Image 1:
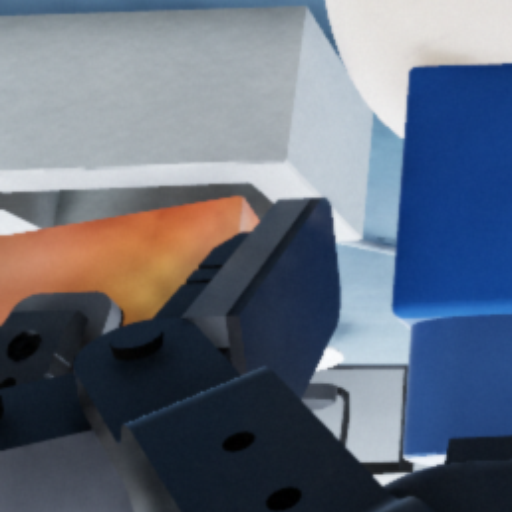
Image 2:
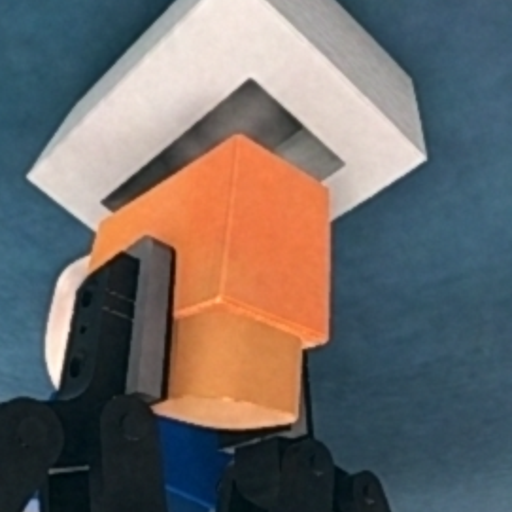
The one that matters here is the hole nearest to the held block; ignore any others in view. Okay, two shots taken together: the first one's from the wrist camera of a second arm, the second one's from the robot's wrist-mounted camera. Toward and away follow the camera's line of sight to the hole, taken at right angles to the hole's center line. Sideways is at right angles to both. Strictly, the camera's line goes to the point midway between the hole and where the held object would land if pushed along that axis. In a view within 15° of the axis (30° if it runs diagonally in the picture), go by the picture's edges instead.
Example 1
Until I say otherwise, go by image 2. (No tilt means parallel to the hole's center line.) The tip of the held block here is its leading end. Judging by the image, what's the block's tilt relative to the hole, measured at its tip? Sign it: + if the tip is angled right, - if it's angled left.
-7.2°
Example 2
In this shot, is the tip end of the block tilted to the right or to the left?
It's tilted to the left.
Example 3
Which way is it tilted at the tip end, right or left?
left
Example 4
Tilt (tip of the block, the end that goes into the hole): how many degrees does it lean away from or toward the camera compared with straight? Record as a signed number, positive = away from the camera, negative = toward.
-13.5°
